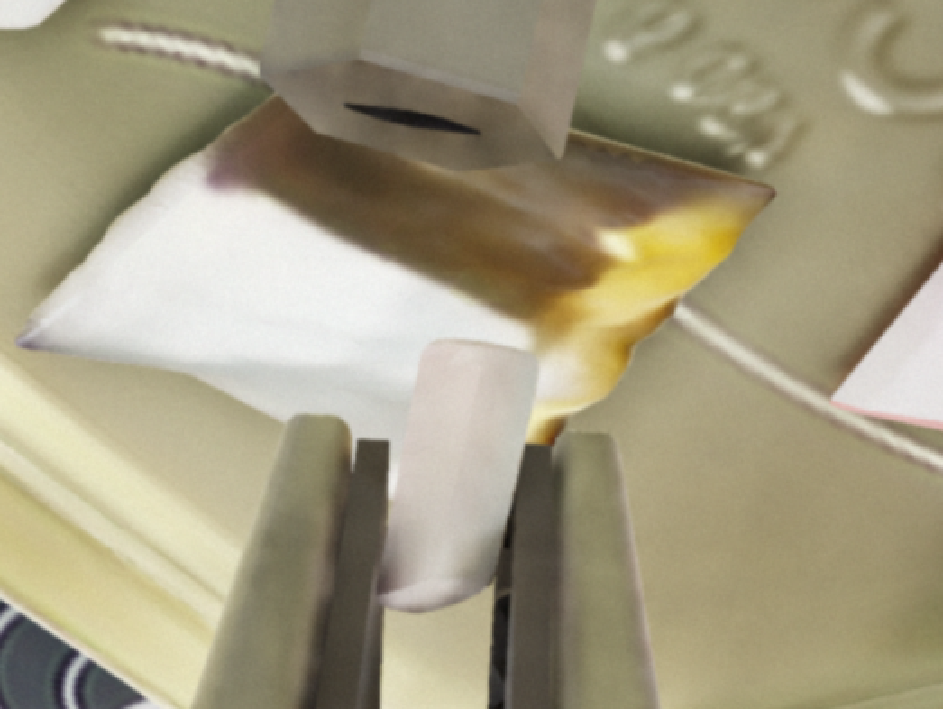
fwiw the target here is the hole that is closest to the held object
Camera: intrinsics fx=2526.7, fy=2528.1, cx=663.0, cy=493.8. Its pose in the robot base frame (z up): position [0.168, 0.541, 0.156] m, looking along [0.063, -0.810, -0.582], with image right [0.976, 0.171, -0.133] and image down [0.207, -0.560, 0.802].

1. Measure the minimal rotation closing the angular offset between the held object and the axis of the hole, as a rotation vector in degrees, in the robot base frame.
[4, 0, 0]
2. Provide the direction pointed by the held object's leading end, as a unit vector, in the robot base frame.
[-0.01, 0.36, -0.93]
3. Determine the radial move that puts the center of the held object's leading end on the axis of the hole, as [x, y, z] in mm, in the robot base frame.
[-6.9, 2.9, 1.4]
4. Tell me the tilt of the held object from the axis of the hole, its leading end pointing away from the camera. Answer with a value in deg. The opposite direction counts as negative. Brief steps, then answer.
If it were straight, the held object would be seen about 77° from end-on
It's seen about 73° from end-on
Its back end leans 77 - 73 = 4° nearer to the camera, so its leading end points further from the camera
Answer: 4
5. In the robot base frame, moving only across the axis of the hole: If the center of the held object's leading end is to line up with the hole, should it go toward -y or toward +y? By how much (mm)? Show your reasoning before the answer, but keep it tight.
Move to the right ≈ -7.0 mm, along [1.00, -0.04, -0.02]
Move further from the camera ≈ -2.9 mm, along [-0.04, -0.90, -0.43]
y: -7.0 × -0.04 + -2.9 × -0.9 = 2.9 mm
Answer: 2.9 mm +y
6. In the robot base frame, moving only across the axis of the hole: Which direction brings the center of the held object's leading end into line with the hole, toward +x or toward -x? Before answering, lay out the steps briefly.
Move to the right ≈ -7.0 mm, along [1.00, -0.04, -0.02]
Move further from the camera ≈ -2.9 mm, along [-0.04, -0.90, -0.43]
x: -7.0 × 1.0 + -2.9 × -0.04 = -6.9 mm
Answer: -x
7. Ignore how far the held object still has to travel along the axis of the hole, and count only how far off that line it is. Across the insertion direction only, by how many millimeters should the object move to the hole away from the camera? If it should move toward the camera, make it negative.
-2.9 mm
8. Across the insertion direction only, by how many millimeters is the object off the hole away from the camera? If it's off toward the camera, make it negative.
+2.9 mm
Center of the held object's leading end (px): (485, 341)
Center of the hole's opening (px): (411, 118)
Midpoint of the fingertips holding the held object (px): (443, 604)
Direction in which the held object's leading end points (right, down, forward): [0.18, -0.95, 0.25]
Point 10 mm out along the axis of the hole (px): (375, 280)
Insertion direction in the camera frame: [0.19, -0.96, 0.18]
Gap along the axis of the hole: 11.5 mm
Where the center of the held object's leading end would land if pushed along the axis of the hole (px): (524, 160)
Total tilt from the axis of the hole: 4°
